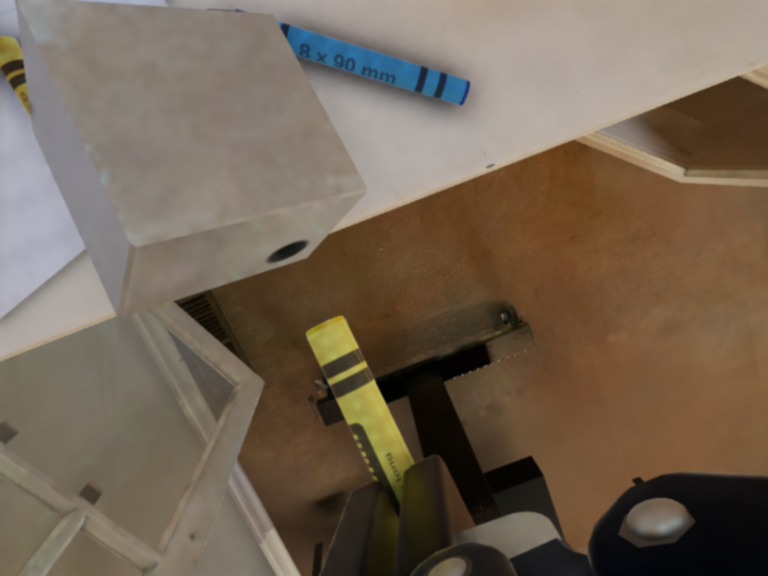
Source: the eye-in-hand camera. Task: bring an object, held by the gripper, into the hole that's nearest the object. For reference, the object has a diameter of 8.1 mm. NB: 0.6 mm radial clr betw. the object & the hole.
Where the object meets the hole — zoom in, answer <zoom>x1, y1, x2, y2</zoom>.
<zoom>90, 160, 440, 510</zoom>
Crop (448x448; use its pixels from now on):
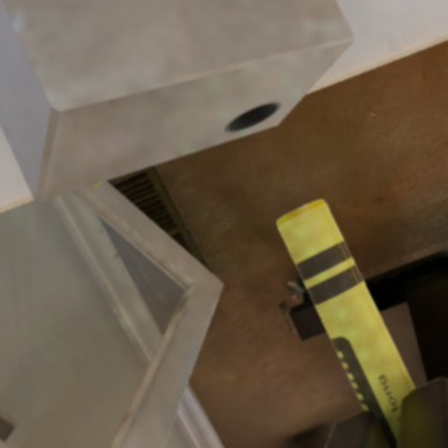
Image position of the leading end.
[299, 209]
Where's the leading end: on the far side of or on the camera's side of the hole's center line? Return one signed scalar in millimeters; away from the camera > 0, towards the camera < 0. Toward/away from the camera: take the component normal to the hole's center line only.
-11
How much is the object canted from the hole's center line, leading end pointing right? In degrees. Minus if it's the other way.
1
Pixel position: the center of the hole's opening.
[253, 117]
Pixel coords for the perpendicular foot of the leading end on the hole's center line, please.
[302, 215]
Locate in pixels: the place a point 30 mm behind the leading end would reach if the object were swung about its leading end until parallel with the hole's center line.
[392, 391]
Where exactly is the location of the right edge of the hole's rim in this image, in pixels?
[277, 105]
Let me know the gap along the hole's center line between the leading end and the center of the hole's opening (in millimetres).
19 mm
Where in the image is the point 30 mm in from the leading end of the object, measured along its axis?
[387, 393]
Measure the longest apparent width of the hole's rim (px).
54 px
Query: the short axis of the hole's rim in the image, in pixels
15 px
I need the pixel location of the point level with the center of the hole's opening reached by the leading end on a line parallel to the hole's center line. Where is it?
[244, 101]
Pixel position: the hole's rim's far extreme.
[256, 123]
